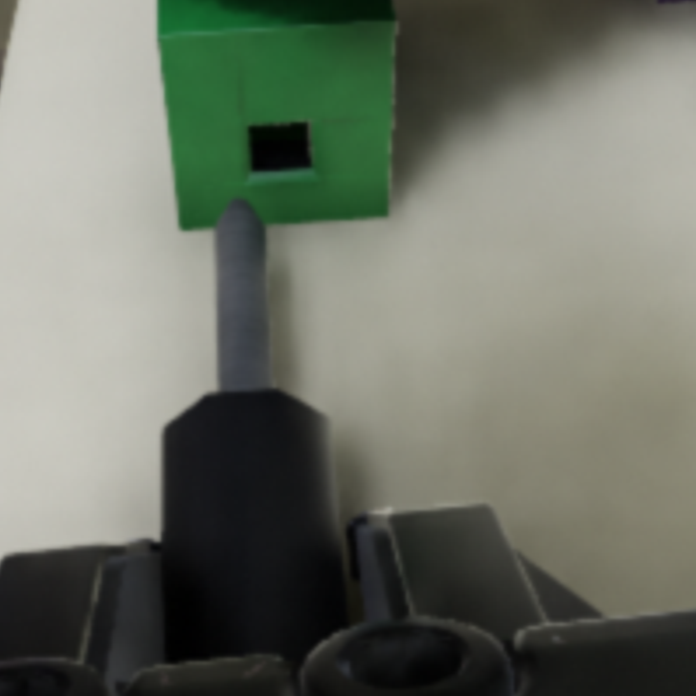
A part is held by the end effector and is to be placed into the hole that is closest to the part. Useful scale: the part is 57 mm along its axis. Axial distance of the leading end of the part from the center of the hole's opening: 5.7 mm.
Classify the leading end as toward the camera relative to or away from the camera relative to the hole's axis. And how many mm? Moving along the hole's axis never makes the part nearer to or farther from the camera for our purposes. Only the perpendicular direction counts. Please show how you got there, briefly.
Leading end at [238, 203], hole at [281, 151]
Gap along the axis ≈ 5.7 mm
Pushed straight in, it lands at [237, 165]
Its miss has a component of 11.4 px away from the camera
Scale that way ≈ 7.66 px/mm
Offset = 11.4 / 7.66 = 1.5 mm
=> away, 1.5 mm
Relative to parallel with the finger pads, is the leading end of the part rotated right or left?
right
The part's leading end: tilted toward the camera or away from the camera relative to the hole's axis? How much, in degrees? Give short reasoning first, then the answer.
Leading end at [238, 203]
30 mm back along its center line: [248, 447]
If it were straight, that would be at [246, 444]
The difference has a component of 3.2 px away from the camera
At about 7.35 px/mm, that's 3.2 / 7.35 = 0.4 mm
Its rear end leans asin(0.4 / 30) = 1° that way, so its leading end points toward the camera
=> toward, 1°
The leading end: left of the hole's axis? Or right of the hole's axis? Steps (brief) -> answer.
Leading end at [238, 203], hole at [281, 151]
Gap along the axis ≈ 5.7 mm
Pushed straight in, it lands at [237, 165]
Its miss has a component of 44.3 px left
Scale that way ≈ 10.0 px/mm
Offset = 44.3 / 10.0 = 4.4 mm
=> left
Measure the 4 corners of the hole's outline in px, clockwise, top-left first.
[247, 129], [310, 124], [313, 173], [252, 177]
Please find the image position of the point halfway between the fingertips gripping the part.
[255, 603]
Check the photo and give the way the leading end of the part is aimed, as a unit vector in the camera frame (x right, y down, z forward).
[-0.01, -0.76, 0.65]
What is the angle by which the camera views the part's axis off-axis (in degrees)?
43°
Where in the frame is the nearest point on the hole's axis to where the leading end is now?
[283, 189]
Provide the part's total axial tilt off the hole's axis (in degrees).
1°
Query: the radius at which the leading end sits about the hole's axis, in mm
4.7 mm
